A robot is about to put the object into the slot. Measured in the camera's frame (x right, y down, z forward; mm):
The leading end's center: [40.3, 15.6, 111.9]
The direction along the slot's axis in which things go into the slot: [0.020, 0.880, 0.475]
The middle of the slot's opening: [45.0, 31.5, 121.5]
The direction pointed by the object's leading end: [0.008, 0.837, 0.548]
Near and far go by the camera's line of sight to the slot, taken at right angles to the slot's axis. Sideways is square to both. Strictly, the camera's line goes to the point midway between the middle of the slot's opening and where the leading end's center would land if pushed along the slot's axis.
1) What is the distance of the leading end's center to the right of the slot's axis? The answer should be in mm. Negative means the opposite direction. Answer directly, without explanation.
-3.5

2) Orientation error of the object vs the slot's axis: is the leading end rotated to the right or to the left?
Left

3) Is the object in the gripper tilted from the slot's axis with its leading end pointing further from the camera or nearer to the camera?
Further

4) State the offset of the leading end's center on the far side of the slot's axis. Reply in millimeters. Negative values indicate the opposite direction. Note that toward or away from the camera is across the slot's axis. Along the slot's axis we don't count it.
-2.6
